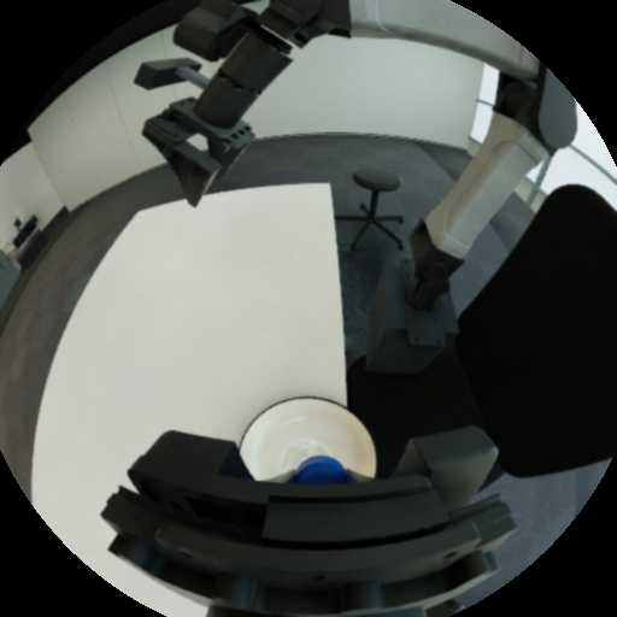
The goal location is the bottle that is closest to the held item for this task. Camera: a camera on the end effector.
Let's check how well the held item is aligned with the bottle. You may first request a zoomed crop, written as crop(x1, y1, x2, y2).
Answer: crop(230, 420, 380, 570)
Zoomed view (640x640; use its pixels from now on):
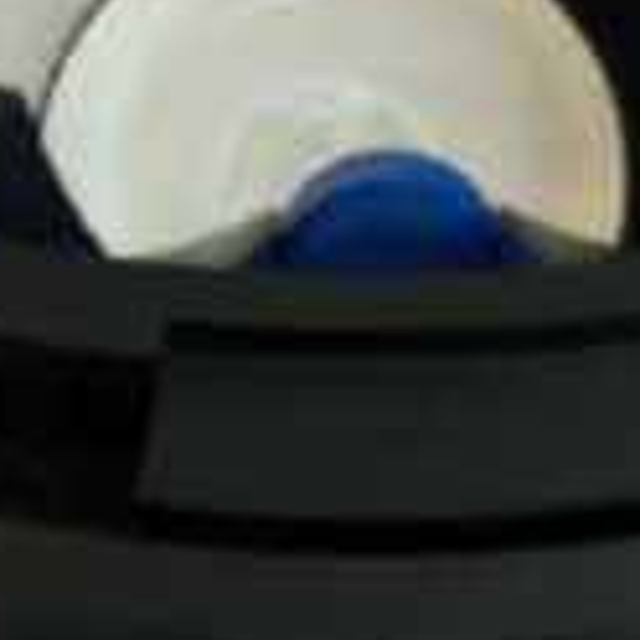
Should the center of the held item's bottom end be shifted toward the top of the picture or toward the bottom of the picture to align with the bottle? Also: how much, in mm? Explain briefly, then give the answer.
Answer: Leading end at [387, 242], bottle at [294, 224]
Gap along the axis ≈ 35.2 mm
Pushed straight on, it lands at [388, 219]
Its miss has a component of 5.2 px toward the top of the picture
Scale that way ≈ 5.06 px/mm
Offset = 5.2 / 5.06 = 1.0 mm
So: Down, 1.0 mm
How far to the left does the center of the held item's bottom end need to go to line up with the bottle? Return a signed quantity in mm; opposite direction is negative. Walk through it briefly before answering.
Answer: Leading end at [387, 242], bottle at [294, 224]
Gap along the axis ≈ 35.2 mm
Pushed straight on, it lands at [388, 219]
Its miss has a component of 94.2 px to the right
Scale that way ≈ 5.53 px/mm
Offset = 94.2 / 5.53 = 17.0 mm
So: 17.0
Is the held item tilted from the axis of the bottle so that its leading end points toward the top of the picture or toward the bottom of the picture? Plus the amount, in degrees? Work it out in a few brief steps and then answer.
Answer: Leading end at [387, 242]
10 mm back along its center line: [388, 267]
If it were straight, that would be at [387, 251]
The difference has a component of 16.8 px toward the bottom of the picture
At about 6.52 px/mm, that's 16.8 / 6.52 = 2.6 mm
Its back end leans asin(2.6 / 10) = 15° that way, so its leading end points toward the top of the picture
So: Up, 15°
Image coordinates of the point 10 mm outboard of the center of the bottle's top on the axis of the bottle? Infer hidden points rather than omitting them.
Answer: [289, 230]
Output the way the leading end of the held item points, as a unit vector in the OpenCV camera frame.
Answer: [0.04, 0.33, 0.94]
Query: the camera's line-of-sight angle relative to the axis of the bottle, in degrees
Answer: 8°
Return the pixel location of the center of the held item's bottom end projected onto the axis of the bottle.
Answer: [272, 248]
